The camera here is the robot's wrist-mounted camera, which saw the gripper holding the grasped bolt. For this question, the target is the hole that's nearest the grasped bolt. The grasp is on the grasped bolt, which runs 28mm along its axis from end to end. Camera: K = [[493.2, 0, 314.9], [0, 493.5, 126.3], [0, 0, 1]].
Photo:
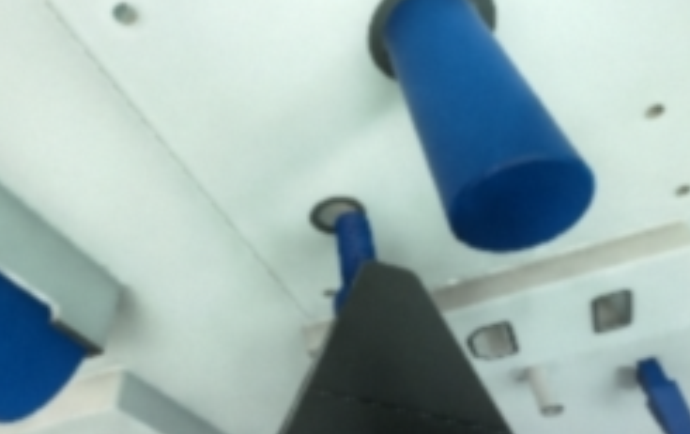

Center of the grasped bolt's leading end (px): [352, 223]
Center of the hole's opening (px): [337, 216]
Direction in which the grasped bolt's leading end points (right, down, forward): [-0.06, -0.58, 0.81]
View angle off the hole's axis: 49.6 deg
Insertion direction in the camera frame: [-0.07, -0.63, 0.78]
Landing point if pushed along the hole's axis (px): [351, 220]
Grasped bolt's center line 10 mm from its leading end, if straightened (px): [357, 258]
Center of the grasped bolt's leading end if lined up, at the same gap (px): [338, 218]
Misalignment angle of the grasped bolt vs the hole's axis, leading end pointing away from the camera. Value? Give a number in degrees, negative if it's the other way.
3.3
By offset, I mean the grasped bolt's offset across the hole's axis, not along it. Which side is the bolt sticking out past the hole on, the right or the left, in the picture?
right
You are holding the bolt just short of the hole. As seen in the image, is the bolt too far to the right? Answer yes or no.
Yes
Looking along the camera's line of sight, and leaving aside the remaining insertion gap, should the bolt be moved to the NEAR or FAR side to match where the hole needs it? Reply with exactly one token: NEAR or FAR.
NEAR
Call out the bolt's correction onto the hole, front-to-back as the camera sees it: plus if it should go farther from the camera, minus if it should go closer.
-2.3 mm
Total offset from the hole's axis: 3.8 mm
